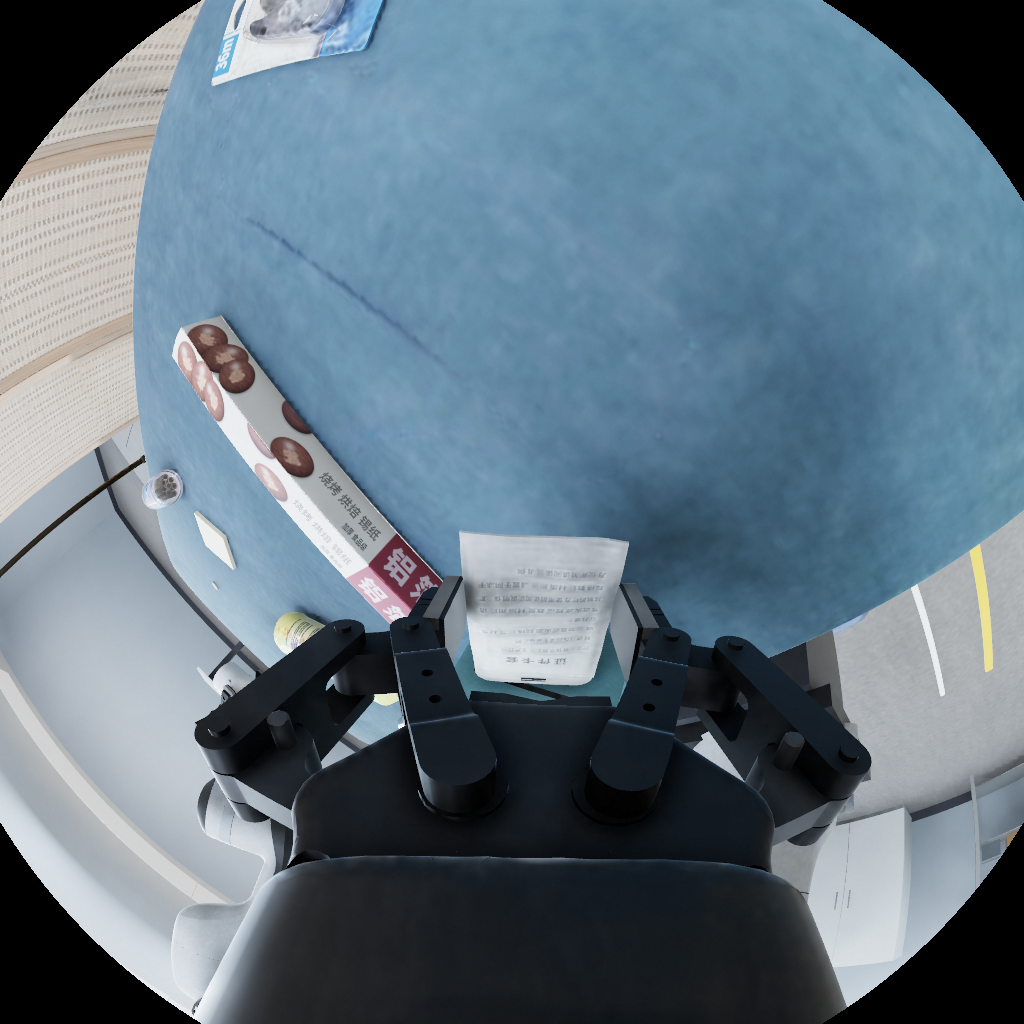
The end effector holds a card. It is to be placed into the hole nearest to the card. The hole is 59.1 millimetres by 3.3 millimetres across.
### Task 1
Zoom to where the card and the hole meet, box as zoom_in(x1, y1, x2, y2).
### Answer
zoom_in(420, 480, 680, 740)
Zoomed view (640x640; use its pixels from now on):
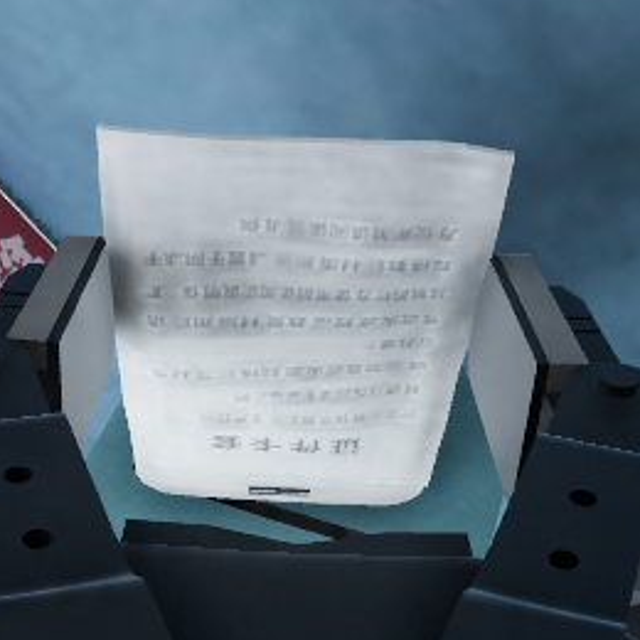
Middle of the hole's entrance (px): (279,514)
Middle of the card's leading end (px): (280,500)
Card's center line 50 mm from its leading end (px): (290,354)
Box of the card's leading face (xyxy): [161, 490, 398, 506]
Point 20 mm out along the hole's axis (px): (281,464)
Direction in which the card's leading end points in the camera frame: [0.01, 0.79, 0.61]
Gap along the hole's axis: 2.9 mm
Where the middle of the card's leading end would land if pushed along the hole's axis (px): (279,506)
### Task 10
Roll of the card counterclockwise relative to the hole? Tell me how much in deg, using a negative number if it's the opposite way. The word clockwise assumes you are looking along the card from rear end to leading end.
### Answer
18
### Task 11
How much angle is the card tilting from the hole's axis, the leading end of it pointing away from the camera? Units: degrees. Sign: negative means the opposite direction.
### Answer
1
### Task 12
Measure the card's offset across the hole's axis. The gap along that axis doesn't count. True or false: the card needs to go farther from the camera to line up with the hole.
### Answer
False
